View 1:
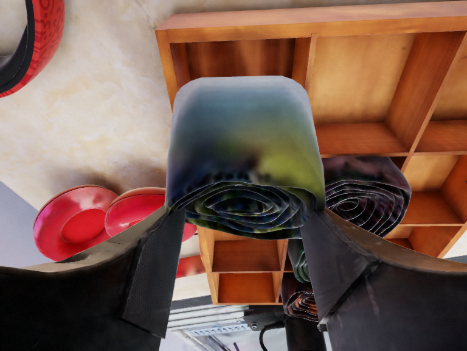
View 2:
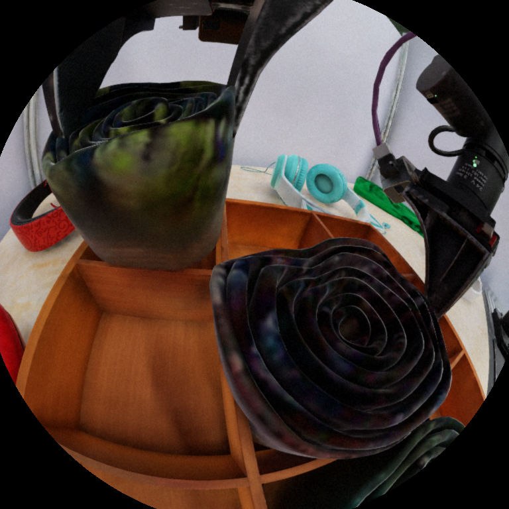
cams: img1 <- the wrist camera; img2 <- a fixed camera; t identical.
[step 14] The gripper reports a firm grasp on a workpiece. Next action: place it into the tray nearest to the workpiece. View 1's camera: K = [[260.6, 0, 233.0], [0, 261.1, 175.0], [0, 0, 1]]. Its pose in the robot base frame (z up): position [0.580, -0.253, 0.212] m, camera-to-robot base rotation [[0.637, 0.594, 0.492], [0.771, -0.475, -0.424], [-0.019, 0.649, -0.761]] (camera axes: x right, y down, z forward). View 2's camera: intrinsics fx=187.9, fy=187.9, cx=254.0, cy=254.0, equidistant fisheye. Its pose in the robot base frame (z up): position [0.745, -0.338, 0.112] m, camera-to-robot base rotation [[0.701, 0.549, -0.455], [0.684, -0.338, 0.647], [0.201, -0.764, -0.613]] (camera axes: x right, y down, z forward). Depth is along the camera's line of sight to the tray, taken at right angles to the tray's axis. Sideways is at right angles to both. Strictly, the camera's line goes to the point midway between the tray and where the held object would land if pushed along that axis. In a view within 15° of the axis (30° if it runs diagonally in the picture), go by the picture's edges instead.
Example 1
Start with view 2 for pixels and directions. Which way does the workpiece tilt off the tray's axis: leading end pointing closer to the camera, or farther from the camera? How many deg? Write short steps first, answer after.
If it were straight, the workpiece would be seen about 65° from end-on
It's seen about 46° from end-on
Its back end leans 65 - 46 = 19° closer to the camera, so its leading end points farther from the camera
Answer: farther, 19 degrees

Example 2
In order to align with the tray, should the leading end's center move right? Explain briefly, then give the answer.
Leading end at (155, 205), tray at (160, 221)
Gap along the axis ≈ 14.2 mm
Pushed straight in, it lands at (157, 226)
Its miss has a component of 3.4 px left
Scale that way ≈ 1.53 px/mm
Offset = 3.4 / 1.53 = 2.2 mm
Answer: yes

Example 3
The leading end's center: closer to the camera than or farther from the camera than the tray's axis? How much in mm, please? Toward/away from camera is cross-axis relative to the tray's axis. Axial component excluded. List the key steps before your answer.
View 2: leading end at (155, 205), tray at (160, 221)
View 1: leading end at (240, 125), tray at (241, 106)
Let g be the gap along the axis, d the offset away from view 2's camera, and s the offset to the right in view 2
s ≈ -2.2 mm
In view 2 it looks 9.6 mm out along the axis: 0.87 g + 0.5 d + 0.01 s = 9.6
In view 1 it looks 11.5 mm out along the axis: 0.43 g - 0.85 d - 0.29 s = 11.5
Solving: g = 14.3 mm, d = -5.6 mm
Answer: closer, 5.6 mm

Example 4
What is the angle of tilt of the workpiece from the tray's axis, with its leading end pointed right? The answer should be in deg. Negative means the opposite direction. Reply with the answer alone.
7
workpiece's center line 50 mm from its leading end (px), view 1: (240, 197)
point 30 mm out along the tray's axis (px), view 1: (241, 130)
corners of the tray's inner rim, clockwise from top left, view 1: (168, 42), (311, 36), (295, 155), (190, 157)
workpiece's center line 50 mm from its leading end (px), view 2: (142, 124)
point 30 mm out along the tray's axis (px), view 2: (158, 176)
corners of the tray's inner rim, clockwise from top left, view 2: (130, 195), (221, 200), (222, 270), (78, 259)
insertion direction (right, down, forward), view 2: [-0.20, 0.76, 0.61]
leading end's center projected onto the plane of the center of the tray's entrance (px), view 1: (240, 115)

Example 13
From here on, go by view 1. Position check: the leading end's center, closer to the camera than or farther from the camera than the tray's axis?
farther

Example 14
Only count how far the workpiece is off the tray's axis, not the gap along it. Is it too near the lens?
No
